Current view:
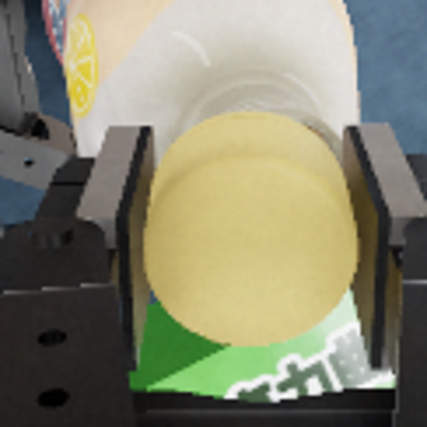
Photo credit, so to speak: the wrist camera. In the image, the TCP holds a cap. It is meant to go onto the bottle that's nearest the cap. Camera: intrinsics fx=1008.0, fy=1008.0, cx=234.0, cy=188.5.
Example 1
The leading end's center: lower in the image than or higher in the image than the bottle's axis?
higher
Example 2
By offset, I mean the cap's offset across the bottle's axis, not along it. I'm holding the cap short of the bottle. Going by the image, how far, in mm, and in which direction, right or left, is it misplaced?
7.6 mm, left
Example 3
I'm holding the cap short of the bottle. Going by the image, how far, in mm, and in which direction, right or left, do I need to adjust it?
7.6 mm, right
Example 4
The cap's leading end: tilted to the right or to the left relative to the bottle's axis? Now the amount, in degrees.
right, 13°
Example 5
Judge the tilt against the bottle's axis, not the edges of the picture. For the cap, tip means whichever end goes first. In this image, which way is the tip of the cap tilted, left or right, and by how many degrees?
Right, 13 degrees
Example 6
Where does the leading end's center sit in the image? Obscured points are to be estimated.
(248, 203)
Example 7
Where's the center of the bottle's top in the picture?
(281, 188)
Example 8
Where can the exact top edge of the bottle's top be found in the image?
(282, 113)
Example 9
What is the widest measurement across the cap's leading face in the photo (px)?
197 px
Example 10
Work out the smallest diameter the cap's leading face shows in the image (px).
179 px
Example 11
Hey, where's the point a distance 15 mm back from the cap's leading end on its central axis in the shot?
(250, 246)
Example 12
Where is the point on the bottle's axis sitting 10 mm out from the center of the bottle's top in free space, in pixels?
(297, 210)
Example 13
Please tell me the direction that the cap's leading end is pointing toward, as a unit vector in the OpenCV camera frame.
[0.00, -0.40, 0.92]
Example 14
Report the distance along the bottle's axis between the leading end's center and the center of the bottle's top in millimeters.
8.5 mm
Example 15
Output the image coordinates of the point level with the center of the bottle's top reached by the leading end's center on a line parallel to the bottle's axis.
(236, 183)
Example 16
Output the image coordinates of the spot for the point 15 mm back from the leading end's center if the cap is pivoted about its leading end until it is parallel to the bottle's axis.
(273, 242)
